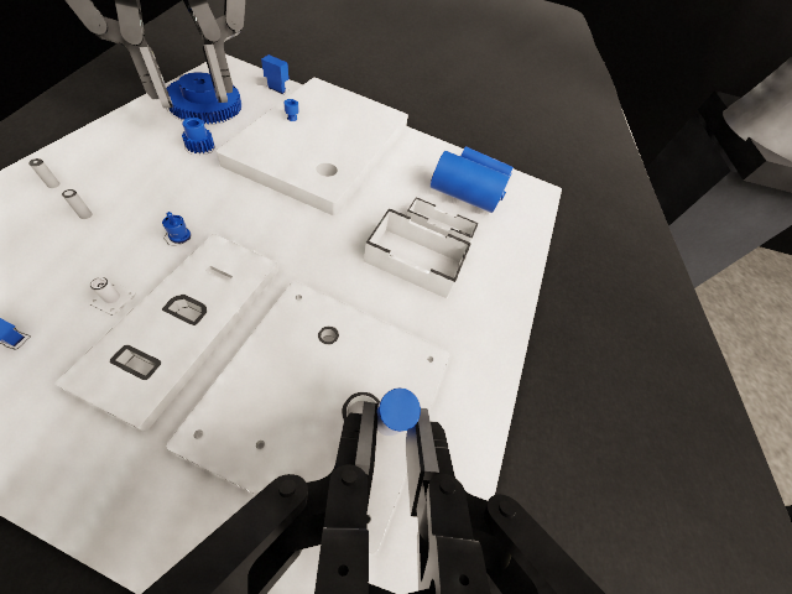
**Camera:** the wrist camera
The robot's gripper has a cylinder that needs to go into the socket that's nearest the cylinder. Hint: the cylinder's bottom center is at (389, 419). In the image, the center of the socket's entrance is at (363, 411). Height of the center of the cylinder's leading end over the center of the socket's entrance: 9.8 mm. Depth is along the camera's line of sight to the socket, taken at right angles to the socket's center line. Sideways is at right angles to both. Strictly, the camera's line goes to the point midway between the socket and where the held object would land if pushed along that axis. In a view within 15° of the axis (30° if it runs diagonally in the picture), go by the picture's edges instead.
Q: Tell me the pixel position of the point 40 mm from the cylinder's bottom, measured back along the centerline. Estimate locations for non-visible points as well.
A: (397, 411)

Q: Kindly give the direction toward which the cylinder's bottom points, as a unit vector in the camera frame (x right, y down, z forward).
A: [-0.10, 0.40, 0.91]

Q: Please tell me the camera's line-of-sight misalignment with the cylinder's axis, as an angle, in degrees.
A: 6 degrees

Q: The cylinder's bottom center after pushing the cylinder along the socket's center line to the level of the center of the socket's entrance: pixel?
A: (386, 423)

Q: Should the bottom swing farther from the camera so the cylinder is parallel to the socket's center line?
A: no

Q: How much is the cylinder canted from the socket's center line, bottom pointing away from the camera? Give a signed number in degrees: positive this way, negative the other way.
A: 10
